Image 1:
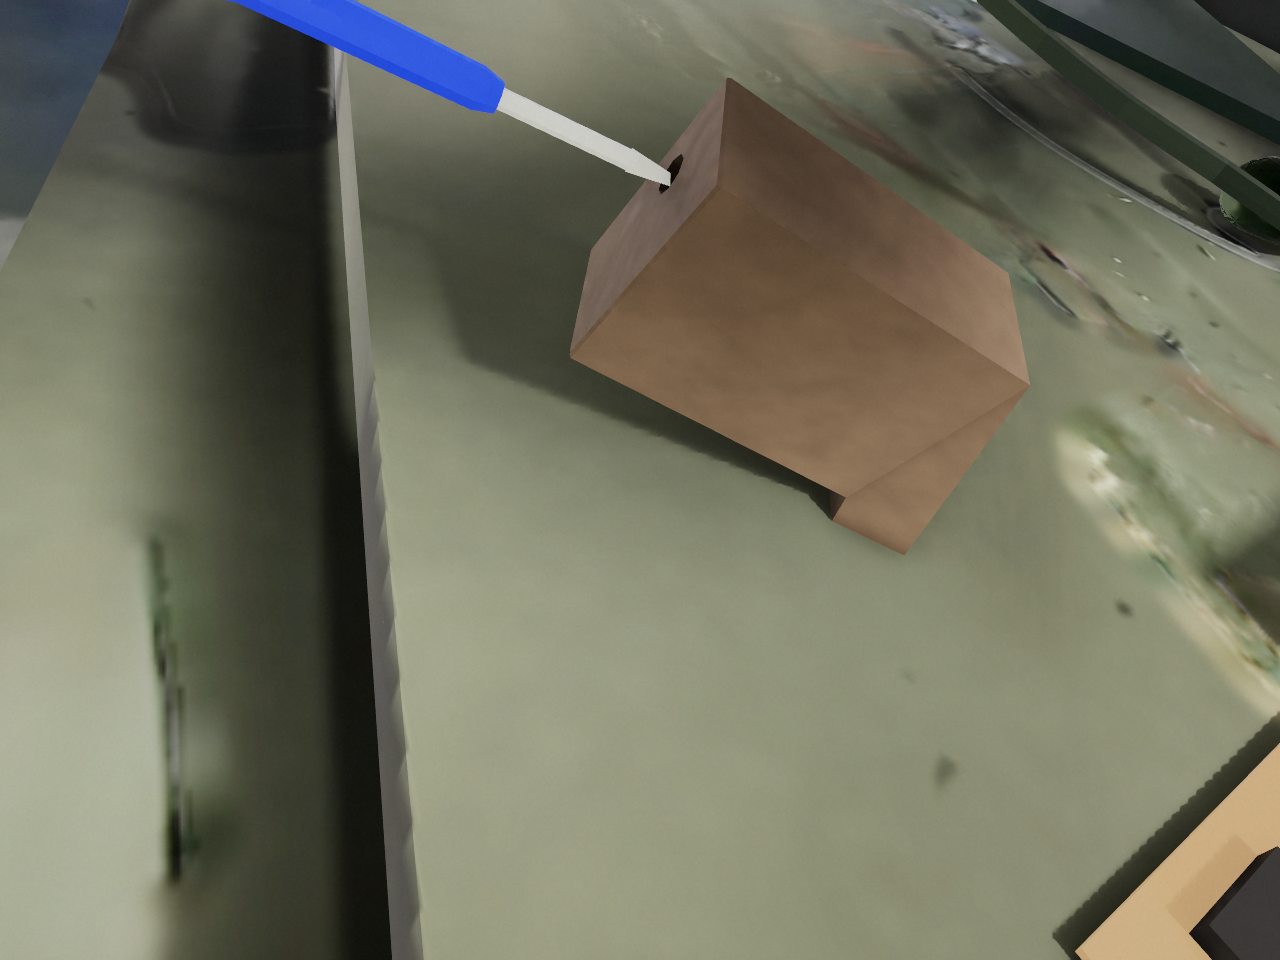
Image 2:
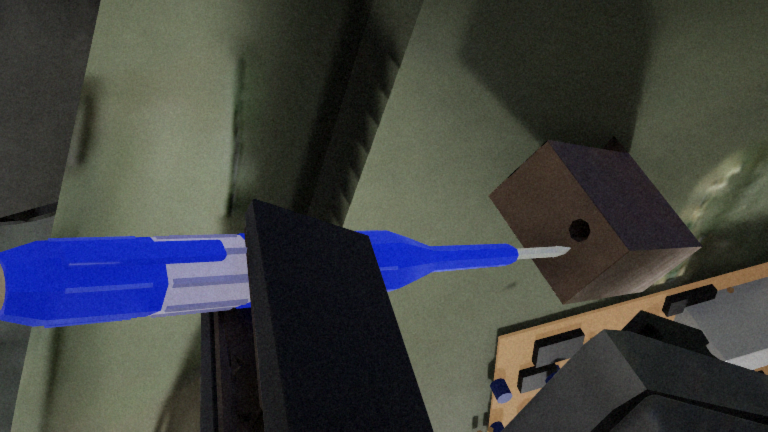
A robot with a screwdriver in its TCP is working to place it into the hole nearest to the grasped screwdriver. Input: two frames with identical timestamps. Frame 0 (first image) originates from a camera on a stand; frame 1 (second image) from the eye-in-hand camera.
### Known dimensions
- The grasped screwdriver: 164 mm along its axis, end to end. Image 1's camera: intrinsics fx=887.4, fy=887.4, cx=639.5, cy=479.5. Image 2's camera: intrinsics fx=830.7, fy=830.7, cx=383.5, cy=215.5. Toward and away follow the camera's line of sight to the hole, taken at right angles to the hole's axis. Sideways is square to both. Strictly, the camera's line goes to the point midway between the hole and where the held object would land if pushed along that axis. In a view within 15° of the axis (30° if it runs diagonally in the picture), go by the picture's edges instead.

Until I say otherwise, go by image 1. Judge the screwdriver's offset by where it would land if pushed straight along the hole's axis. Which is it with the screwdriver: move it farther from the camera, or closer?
Move it farther from the camera, 6.6 mm.

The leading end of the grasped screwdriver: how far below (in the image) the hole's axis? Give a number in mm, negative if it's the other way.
0.7

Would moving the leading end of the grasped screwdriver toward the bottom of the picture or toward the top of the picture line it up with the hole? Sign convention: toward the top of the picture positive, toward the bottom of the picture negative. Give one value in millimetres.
0.7

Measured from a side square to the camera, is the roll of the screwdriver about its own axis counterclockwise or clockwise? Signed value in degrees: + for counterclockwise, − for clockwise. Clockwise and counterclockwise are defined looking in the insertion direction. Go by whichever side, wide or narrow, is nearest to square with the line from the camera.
-35

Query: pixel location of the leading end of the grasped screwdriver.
(670, 179)

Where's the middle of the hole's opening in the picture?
(670, 174)

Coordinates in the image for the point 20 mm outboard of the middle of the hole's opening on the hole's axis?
(558, 102)

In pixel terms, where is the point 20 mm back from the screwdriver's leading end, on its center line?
(546, 120)

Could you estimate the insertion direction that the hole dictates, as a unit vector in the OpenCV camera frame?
[0.84, 0.39, 0.39]

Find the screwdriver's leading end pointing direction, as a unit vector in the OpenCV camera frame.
[0.88, 0.28, 0.40]

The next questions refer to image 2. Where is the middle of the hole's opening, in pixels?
(579, 230)

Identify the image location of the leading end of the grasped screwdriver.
(568, 250)

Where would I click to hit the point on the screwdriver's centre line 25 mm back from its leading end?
(516, 254)

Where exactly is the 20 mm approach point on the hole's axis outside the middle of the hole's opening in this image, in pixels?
(546, 230)

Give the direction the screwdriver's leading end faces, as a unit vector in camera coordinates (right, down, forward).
[0.71, -0.01, 0.70]

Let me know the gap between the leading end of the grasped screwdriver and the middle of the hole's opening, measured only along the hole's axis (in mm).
1.5

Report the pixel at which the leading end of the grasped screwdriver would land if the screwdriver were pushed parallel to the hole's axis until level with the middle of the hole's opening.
(570, 250)

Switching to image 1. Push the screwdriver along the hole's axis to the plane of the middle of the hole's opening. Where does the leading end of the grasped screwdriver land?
(678, 184)

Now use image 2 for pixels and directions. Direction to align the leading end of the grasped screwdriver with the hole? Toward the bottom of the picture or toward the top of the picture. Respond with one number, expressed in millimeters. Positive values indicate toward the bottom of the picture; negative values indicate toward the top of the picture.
-5.8

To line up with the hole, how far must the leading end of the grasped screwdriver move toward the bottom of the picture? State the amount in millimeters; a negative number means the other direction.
-5.8
